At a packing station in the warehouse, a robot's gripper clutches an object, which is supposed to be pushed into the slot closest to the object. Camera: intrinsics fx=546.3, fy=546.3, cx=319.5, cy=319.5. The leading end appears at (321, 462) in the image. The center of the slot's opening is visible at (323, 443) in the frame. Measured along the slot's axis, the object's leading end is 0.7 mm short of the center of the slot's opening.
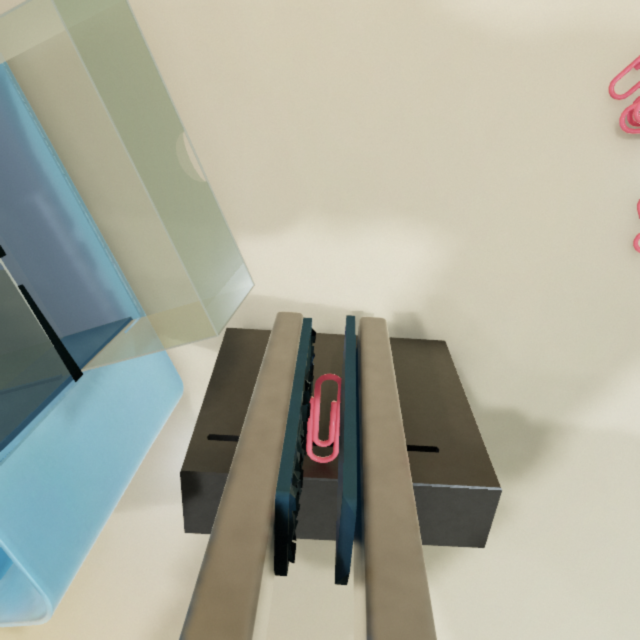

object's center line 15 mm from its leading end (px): (324, 419)
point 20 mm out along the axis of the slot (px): (329, 384)
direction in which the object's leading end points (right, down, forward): [-0.04, 0.84, 0.54]
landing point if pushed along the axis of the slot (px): (321, 464)
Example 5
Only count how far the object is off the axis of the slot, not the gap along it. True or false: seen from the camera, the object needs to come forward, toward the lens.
False
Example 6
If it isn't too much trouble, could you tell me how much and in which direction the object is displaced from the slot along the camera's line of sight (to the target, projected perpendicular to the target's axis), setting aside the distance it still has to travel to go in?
8 mm toward the camera
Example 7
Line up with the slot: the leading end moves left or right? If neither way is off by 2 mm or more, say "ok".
ok
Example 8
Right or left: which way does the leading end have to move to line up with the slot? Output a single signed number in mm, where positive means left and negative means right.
0
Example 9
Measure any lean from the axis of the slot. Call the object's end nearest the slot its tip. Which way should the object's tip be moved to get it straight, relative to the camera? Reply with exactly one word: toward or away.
toward
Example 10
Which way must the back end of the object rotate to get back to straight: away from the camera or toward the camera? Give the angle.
Away from the camera, 4°
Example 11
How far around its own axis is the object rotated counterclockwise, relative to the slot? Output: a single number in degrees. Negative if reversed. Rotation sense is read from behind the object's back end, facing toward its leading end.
-1
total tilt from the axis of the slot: 4°
